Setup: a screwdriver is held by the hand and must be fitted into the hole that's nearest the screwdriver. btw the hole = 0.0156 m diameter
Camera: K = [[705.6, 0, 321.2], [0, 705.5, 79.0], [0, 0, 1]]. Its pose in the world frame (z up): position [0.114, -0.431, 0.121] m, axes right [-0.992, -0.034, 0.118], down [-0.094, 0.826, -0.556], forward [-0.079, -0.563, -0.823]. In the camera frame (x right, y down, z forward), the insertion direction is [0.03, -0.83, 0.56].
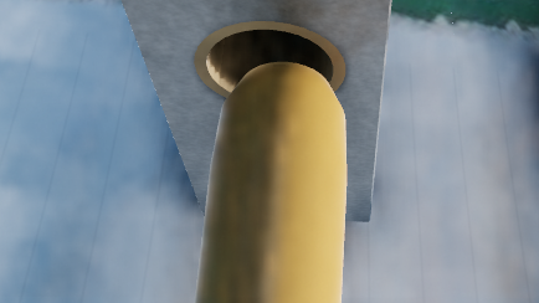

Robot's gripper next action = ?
Swing the screwdriver's back end 8.2 degrees further from the camera, pivoting on its leading end. Shift the screwdriver 2 mm to the left and 1 mm further from the camera. Then guide it straight in.
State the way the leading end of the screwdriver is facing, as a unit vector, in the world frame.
[-0.01, -0.99, -0.14]
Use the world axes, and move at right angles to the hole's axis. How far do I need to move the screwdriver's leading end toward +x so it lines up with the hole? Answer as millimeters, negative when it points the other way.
2
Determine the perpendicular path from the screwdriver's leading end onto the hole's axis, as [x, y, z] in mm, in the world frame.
[2.0, 0.0, -0.8]
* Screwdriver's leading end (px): (285, 88)
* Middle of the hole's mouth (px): (270, 68)
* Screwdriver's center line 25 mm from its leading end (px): (270, 281)
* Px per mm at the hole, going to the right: 8.1
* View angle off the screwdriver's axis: 48.4 degrees
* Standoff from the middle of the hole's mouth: 3 mm
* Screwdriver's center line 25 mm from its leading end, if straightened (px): (270, 296)
